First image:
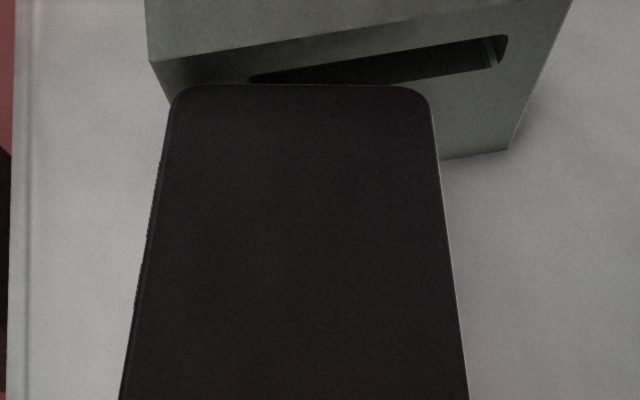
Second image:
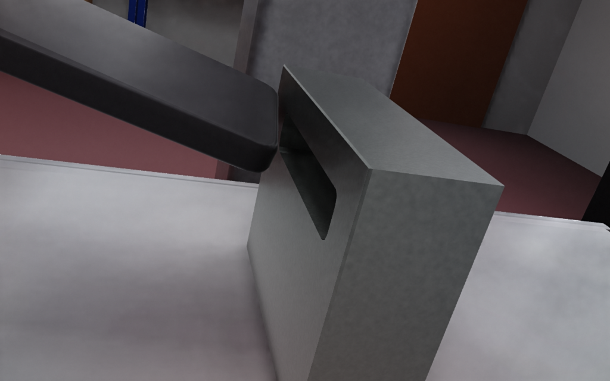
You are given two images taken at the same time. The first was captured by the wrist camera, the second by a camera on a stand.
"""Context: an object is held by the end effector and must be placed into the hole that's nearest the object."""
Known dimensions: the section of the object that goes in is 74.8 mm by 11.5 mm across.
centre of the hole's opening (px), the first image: [375, 71]
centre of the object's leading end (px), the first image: [300, 94]
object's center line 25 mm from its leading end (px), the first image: [299, 159]
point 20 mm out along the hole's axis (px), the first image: [389, 128]
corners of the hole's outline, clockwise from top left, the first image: [241, 77], [511, 32], [499, 66], [249, 108]
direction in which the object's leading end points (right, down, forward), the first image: [-0.01, -0.80, 0.59]
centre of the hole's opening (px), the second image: [301, 166]
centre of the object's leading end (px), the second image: [275, 128]
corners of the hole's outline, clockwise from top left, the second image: [285, 110], [338, 193], [324, 245], [277, 148]
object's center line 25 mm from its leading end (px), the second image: [215, 102]
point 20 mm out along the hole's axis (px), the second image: [246, 159]
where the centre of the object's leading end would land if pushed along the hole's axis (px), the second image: [291, 130]
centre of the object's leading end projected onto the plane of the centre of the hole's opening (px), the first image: [297, 75]

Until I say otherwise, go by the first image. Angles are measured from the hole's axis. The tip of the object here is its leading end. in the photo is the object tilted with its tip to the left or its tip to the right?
right

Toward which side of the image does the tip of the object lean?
Right

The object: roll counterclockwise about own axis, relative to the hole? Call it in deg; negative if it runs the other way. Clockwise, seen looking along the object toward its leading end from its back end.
-5

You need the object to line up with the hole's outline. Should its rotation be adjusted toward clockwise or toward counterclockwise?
It should be adjusted toward counterclockwise.

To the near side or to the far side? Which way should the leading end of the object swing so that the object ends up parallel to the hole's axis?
near side

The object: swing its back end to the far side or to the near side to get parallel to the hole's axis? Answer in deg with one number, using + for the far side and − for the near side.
14

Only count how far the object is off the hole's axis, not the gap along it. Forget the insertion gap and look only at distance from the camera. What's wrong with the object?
Too close to the camera.

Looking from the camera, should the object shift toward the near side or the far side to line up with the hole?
Far side
